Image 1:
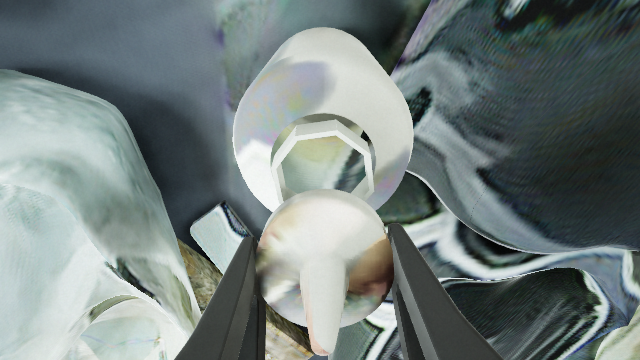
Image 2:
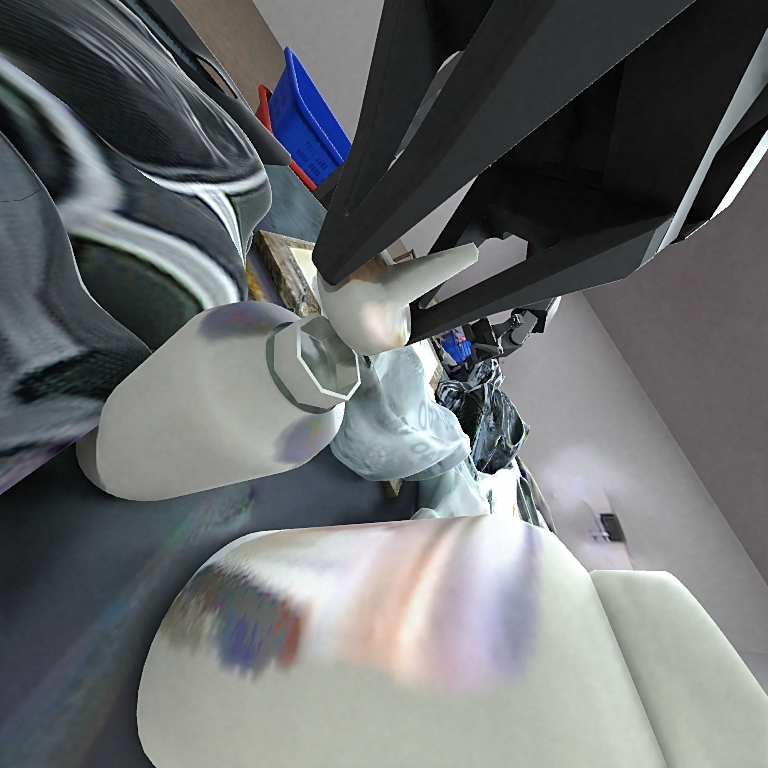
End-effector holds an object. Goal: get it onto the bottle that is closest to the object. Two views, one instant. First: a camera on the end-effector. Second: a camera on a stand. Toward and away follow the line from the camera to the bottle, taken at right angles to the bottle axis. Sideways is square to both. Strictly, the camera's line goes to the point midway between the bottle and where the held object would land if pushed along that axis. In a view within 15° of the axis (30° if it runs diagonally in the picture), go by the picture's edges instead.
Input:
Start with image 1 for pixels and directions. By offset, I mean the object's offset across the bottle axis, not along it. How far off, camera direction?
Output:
17.1 mm too far from the camera.
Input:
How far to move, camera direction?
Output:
17.1 mm toward the camera.
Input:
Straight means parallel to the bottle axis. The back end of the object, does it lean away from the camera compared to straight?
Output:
No
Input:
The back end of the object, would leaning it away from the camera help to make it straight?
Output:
Yes
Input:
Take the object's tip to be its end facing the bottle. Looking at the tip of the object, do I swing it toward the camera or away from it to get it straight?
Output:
Toward
